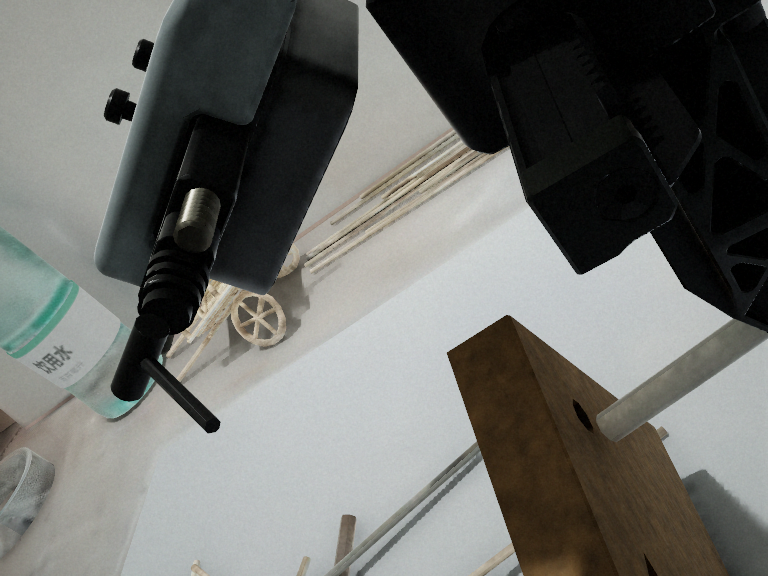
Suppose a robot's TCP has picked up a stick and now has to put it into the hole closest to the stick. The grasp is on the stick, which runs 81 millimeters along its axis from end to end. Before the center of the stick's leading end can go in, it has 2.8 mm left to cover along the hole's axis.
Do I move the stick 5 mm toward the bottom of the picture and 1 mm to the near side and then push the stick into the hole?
No. That move goes the wrong way. Swing the stick's tail end 6° toward the bottom of the picture and 9° to the far side, pivoting on its leading end. Move the stick 5 mm toward the top of the picture and 1 mm to the near side. Then slide it straight in.
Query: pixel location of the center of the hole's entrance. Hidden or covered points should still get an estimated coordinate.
(582, 416)
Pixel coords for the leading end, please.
(606, 428)
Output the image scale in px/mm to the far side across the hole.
1.1
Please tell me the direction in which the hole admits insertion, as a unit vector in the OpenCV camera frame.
[-0.77, 0.53, 0.35]
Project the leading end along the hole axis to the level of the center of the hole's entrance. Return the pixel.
(595, 434)
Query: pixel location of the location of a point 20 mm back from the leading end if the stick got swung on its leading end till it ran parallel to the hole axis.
(687, 384)
